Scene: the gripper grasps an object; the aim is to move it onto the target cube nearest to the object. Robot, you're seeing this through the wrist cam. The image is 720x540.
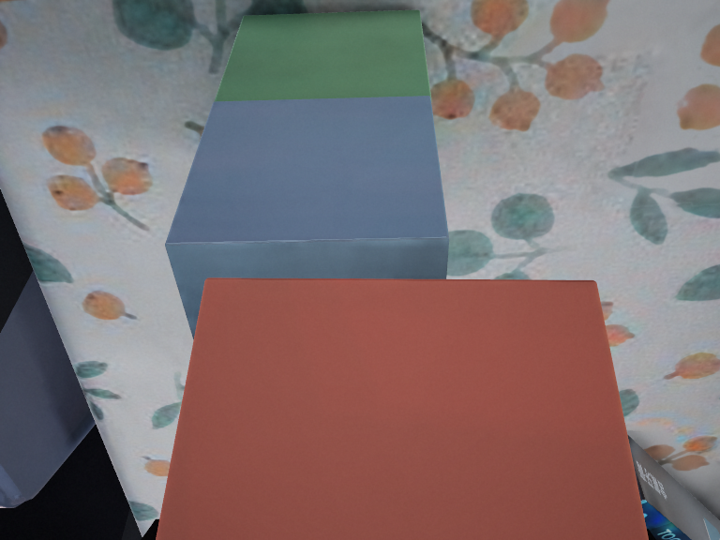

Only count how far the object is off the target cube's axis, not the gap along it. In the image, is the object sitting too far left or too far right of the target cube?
Right
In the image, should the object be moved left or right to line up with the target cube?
Left
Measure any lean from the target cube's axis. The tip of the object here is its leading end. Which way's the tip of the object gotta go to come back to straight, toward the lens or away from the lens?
Away
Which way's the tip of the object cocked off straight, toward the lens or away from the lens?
Toward
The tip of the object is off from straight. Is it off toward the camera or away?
toward
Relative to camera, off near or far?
Near
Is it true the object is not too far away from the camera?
Yes
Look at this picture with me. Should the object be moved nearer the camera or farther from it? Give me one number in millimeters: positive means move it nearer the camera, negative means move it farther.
-26.0 mm
